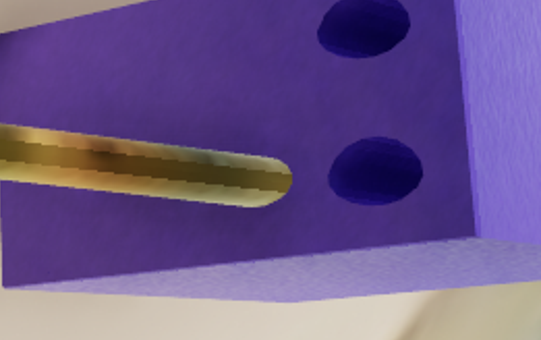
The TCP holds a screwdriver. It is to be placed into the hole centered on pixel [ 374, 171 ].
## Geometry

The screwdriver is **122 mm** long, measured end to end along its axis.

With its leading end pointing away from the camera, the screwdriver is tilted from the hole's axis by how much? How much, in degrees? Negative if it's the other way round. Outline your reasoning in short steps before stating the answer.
If it were straight, the screwdriver would be seen about 34° from end-on
It's seen about 46° from end-on
Its back end leans 46 - 34 = 12° further from the camera, so its leading end points nearer to the camera
=> -12
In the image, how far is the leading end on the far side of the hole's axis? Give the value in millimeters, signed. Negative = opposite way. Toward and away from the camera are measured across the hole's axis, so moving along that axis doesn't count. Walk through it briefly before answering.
Leading end at (261, 182), hole at (374, 171)
Gap along the axis ≈ 21.3 mm
Pushed straight in, it lands at (413, 203)
Its miss has a component of 43.2 px nearer to the camera
Scale that way ≈ 11.17 px/mm
Offset = 43.2 / 11.17 = 3.9 mm
=> -3.9
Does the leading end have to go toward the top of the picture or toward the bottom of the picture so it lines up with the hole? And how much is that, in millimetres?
2.0 mm up
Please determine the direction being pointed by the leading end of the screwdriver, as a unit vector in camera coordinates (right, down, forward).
[0.78, 0.16, 0.61]
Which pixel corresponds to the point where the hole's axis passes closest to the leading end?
(220, 146)
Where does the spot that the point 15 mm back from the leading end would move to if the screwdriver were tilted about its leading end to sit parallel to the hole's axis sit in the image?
(129, 164)
